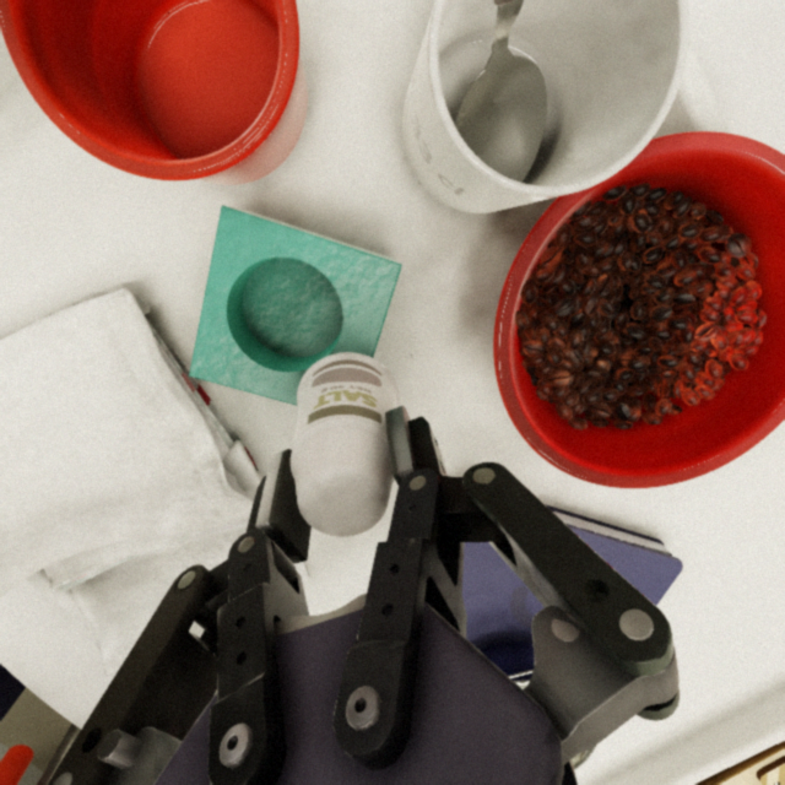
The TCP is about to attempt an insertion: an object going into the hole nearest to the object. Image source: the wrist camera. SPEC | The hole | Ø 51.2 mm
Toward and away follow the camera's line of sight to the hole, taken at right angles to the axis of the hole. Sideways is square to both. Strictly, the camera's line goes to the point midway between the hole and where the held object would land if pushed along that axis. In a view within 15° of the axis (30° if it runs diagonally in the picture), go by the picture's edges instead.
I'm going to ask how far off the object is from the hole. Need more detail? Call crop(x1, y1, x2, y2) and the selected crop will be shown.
crop(160, 180, 530, 550)
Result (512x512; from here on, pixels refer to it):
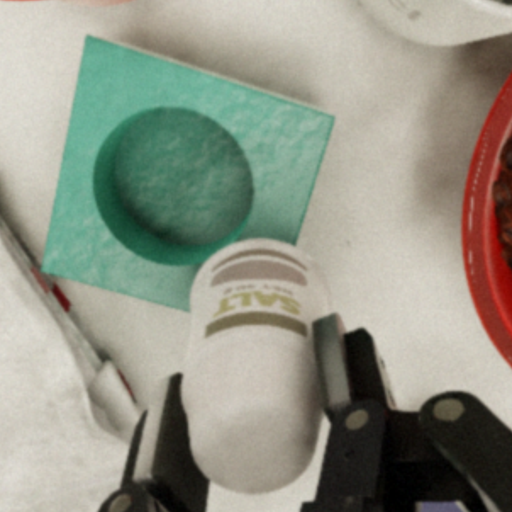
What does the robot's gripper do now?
Tilt the object's tail end 4 degrees left and 8 degrees to the near side, pivoting on its leading end. Move the object 40 mm left and 20 mm to the near side. Then push it straight in.
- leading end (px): (261, 302)
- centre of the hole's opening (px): (174, 189)
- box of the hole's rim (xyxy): [93, 106, 253, 266]
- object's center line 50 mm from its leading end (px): (256, 397)
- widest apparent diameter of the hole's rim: 165 px
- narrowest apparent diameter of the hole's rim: 154 px
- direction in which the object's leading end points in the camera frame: [-0.06, -0.47, 0.88]
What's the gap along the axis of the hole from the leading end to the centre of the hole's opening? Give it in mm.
Hard to tell from nearly end-on: probably 0 to 14 mm. A look from the side would help.
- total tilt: 9 degrees
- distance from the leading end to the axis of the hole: 45 mm
